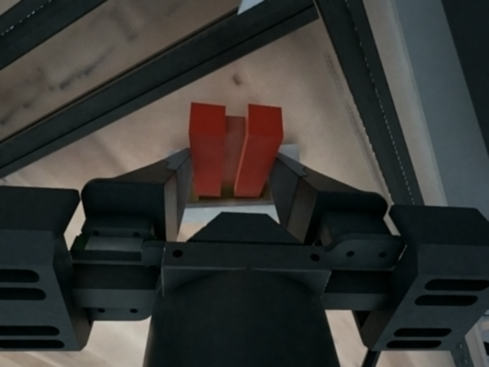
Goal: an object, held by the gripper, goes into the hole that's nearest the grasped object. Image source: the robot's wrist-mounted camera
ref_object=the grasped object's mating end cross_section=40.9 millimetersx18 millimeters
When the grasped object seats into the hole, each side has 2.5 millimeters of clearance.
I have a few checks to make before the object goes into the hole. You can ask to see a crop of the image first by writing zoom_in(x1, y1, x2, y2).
zoom_in(160, 90, 290, 220)
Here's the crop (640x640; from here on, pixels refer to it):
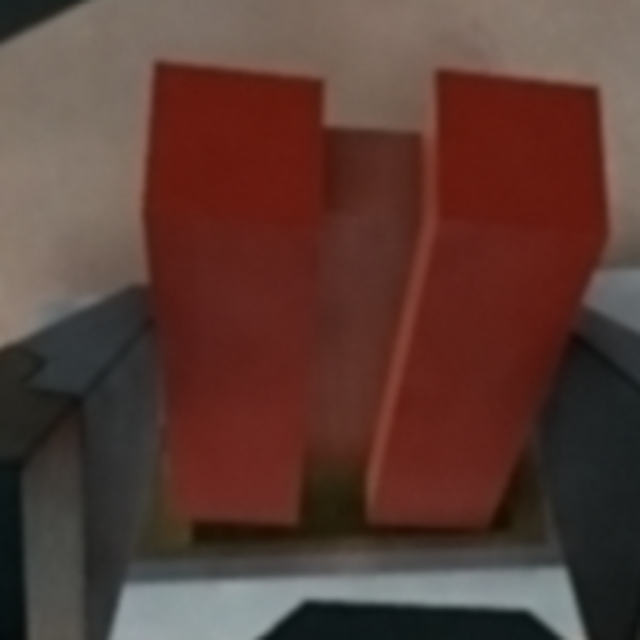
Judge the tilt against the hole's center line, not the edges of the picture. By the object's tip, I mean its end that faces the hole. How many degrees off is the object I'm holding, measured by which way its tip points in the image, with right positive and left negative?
-10.9°
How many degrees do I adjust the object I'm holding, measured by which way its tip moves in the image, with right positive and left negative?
10.9°
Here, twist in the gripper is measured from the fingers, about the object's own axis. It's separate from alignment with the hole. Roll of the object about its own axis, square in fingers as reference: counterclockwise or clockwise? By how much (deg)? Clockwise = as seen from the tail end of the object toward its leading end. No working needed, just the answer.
counterclockwise, 0.1 degrees
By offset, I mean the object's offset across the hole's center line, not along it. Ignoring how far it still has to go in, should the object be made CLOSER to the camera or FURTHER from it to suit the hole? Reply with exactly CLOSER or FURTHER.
FURTHER
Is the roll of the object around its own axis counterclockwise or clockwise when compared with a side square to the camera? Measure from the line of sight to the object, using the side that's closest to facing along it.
counterclockwise
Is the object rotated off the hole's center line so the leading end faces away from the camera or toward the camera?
away
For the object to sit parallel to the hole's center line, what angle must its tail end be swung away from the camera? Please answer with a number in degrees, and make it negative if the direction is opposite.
+3.2
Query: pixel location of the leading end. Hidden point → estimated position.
(332, 463)
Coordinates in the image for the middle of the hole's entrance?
(334, 459)
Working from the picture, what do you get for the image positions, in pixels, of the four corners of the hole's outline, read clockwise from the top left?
(169, 392), (505, 376), (511, 531), (158, 545)
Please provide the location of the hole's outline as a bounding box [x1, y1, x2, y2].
[158, 376, 511, 545]
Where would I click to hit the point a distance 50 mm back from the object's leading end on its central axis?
(366, 242)
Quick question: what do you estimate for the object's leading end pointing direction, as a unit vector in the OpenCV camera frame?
[-0.11, 0.46, 0.88]
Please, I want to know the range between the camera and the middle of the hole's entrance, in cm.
22.7 cm
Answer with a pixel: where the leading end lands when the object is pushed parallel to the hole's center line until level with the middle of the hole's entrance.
(335, 475)
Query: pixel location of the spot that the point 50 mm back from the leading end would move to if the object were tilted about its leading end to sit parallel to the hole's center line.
(271, 239)
